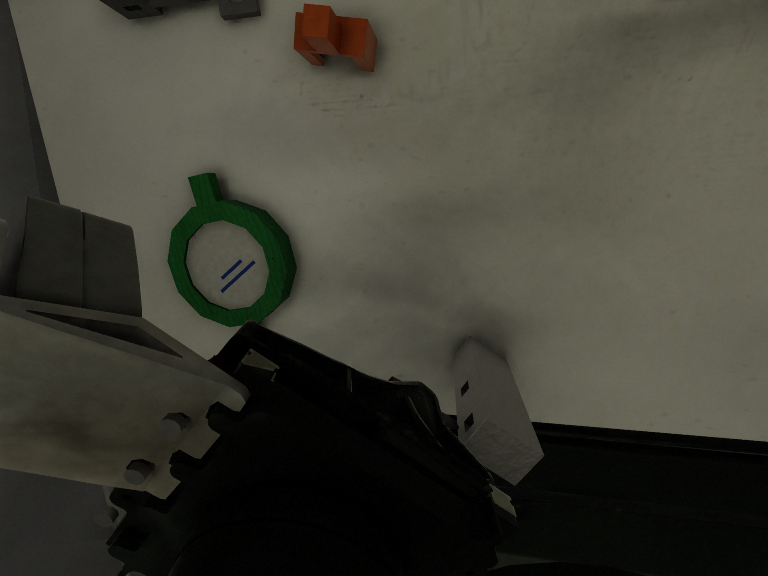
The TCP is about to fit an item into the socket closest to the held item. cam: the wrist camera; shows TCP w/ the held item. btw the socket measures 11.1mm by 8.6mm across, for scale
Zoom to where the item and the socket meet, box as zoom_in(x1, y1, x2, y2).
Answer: zoom_in(410, 380, 510, 480)
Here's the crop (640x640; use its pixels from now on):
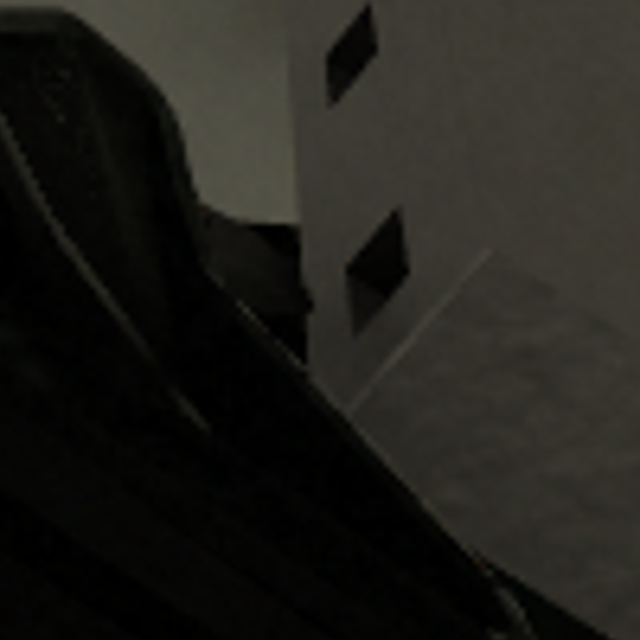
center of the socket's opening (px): [376, 271]
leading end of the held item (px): [305, 296]
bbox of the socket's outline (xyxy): [345, 203, 409, 341]
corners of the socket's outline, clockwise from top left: [399, 203], [409, 275], [352, 341], [345, 267]
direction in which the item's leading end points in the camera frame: [0.77, 0.49, 0.40]
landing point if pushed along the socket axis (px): [333, 314]
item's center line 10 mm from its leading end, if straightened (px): [215, 238]
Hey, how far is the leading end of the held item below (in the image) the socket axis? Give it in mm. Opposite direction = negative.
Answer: +5
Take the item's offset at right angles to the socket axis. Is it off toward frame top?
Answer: No
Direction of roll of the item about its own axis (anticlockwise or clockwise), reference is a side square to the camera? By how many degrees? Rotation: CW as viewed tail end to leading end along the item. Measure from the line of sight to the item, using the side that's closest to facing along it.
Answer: Unclear from this view: somewhere between 53 degrees clockwise and 11 degrees clockwise. A closer look or another angle would help.
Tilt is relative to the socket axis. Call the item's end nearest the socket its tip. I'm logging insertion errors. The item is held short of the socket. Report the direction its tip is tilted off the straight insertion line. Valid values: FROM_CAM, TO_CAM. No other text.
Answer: FROM_CAM
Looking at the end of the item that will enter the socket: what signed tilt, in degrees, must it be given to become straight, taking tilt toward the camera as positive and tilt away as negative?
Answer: 22°
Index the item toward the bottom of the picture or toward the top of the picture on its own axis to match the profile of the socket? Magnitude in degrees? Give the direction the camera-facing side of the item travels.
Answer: Unclear from this view: somewhere between 15 degrees up and 27 degrees down. I'd look again from closer, or from another side.
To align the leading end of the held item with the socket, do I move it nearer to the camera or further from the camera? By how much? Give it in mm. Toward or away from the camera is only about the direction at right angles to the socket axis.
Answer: nearer, 4 mm
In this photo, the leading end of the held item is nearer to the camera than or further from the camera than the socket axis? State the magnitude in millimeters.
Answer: further, 4 mm
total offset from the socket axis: 7 mm
